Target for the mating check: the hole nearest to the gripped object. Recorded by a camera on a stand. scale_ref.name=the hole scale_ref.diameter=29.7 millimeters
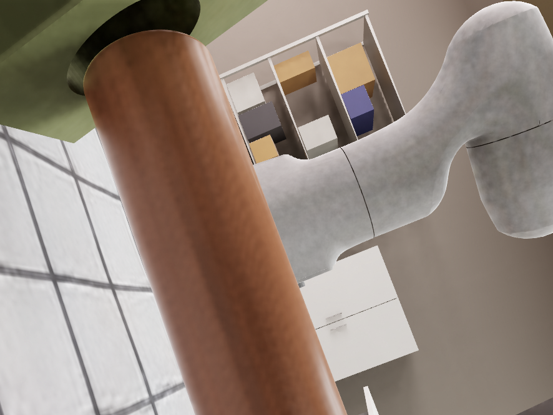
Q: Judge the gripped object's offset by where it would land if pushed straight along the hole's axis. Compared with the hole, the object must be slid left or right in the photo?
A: Right
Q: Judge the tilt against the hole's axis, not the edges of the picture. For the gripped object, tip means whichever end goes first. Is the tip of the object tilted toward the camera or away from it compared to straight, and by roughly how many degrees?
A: Away from the camera, 18°
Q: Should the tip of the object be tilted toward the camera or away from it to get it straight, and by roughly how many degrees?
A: Toward the camera, 18°
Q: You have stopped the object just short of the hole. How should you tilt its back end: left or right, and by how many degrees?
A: Right, 14°
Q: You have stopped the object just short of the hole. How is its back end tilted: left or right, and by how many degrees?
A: Left, 14°
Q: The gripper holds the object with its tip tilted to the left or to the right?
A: The tip is tilted to the right.
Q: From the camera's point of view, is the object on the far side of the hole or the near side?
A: The far side
